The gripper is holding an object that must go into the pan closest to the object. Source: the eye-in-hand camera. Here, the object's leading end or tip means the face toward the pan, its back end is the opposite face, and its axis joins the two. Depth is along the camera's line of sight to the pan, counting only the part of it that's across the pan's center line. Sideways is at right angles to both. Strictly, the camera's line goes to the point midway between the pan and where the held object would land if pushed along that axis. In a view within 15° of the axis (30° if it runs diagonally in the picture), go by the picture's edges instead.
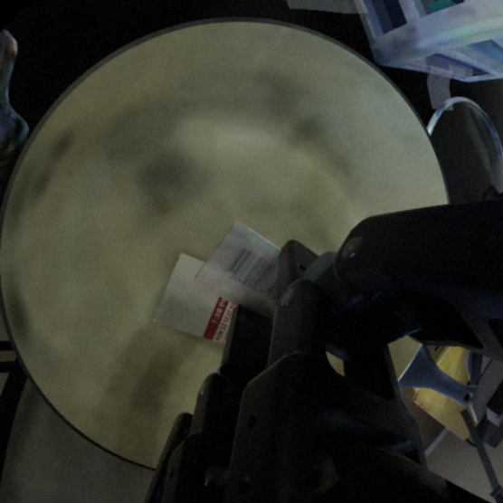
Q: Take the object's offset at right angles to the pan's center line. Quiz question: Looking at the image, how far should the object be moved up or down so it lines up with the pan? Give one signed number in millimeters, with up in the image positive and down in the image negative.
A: -5 mm

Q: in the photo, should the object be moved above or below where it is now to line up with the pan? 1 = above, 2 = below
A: 2

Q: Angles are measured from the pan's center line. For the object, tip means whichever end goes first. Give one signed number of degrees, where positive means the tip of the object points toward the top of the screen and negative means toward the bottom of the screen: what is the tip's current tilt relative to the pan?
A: 24

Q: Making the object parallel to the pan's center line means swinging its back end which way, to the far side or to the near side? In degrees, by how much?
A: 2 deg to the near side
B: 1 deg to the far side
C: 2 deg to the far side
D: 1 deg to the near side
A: C

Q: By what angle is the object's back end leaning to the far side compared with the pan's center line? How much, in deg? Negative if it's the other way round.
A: -2

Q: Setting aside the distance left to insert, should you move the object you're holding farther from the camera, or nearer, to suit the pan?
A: Farther

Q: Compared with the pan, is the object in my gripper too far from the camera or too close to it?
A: It's too close to the camera.

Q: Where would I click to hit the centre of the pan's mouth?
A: [286, 305]

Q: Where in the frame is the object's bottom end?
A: [289, 293]

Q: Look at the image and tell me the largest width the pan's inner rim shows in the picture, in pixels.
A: 466

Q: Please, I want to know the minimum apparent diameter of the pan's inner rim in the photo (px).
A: 432

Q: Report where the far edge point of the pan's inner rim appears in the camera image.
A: [388, 390]

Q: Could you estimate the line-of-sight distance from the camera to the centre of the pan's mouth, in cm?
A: 12.7 cm

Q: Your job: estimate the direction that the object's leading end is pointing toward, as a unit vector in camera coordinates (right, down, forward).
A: [-0.11, -0.59, 0.80]

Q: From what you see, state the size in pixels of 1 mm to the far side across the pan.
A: 1.7

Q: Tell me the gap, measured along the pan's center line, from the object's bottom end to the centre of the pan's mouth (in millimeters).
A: 14

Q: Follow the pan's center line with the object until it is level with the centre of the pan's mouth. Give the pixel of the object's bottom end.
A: [275, 282]
